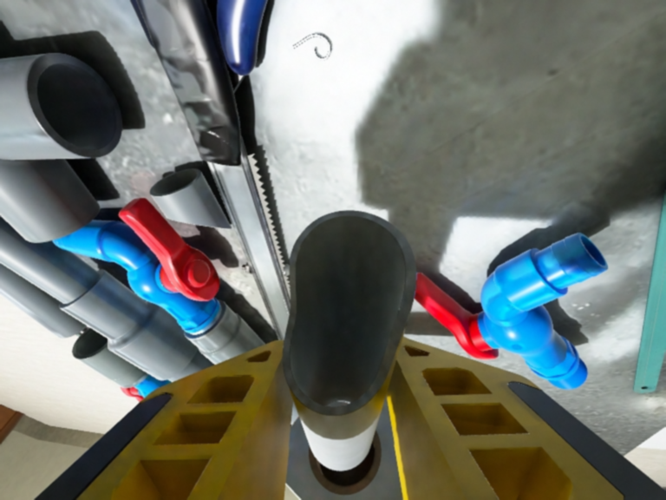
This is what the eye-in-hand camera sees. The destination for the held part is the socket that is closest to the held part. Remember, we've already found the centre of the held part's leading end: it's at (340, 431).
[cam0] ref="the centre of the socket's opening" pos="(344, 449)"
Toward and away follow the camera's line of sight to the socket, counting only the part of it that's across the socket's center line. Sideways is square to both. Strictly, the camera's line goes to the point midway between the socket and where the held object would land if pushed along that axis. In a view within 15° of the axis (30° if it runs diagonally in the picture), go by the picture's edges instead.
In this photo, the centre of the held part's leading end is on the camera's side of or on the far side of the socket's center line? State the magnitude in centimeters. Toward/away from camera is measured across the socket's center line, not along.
0.06 cm to the far side
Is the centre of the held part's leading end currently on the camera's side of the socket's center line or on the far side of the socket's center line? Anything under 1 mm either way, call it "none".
none
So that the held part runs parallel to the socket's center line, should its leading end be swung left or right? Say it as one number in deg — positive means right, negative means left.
+4.6
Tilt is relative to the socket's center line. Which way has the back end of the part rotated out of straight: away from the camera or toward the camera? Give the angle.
Toward the camera, 6.5°
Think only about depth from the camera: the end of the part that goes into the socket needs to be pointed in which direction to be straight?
Toward the camera
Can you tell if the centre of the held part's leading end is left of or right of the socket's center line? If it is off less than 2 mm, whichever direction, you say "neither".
neither
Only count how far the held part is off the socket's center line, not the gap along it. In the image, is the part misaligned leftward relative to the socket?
No
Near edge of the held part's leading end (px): (353, 467)
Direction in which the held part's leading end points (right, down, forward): [0.02, 0.69, 0.73]
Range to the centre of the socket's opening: 17.2 cm
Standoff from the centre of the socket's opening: 2.13 cm
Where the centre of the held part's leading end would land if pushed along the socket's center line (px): (345, 446)
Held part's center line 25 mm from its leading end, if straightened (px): (331, 409)
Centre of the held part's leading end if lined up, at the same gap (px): (338, 434)
